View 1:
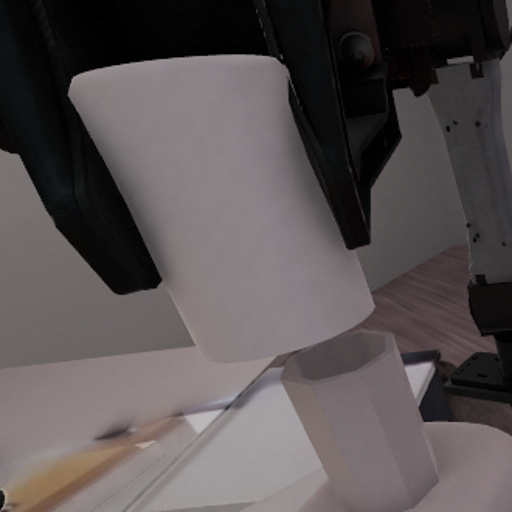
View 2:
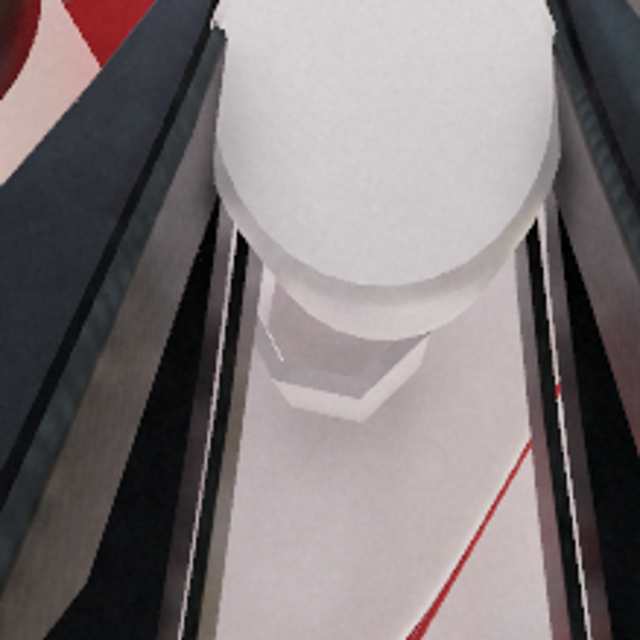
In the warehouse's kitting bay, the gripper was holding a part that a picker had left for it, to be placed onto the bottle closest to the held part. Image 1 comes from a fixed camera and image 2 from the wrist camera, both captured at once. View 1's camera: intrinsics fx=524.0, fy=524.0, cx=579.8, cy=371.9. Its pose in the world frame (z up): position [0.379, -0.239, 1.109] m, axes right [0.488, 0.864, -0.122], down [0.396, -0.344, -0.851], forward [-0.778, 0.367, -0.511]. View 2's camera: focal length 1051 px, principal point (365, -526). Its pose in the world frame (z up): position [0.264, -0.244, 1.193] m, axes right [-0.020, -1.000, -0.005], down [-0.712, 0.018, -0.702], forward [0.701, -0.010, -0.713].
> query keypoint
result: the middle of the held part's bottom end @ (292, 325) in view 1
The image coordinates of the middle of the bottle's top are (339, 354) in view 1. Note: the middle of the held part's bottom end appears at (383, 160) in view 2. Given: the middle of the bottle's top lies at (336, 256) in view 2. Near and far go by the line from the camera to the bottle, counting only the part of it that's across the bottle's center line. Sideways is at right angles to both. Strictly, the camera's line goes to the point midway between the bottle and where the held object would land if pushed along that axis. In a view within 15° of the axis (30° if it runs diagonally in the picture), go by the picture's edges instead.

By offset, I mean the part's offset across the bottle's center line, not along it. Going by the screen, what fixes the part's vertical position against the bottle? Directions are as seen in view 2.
Bring it lower
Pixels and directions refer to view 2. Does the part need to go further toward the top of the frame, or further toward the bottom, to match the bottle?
Further toward the bottom
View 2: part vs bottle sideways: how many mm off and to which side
4.6 mm, right
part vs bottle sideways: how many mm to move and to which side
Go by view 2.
4.6 mm, left
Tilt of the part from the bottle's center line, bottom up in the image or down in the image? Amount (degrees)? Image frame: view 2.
up, 4 degrees
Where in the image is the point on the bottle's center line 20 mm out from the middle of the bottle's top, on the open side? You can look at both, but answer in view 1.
(295, 248)
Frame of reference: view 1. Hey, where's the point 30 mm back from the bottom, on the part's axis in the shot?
(205, 122)
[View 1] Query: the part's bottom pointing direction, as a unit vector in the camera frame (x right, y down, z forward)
[0.14, 0.88, 0.46]
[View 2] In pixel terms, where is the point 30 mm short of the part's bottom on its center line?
(382, 90)
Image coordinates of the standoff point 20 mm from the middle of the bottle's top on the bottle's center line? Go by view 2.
(330, 214)
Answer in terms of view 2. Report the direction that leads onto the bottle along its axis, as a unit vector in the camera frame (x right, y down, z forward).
[0.01, 0.70, 0.71]
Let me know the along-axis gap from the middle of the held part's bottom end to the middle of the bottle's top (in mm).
9.7 mm
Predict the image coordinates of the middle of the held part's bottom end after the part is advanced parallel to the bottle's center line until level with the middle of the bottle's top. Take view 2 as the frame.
(382, 183)
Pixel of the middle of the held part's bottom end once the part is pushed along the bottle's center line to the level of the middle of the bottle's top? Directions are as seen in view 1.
(315, 376)
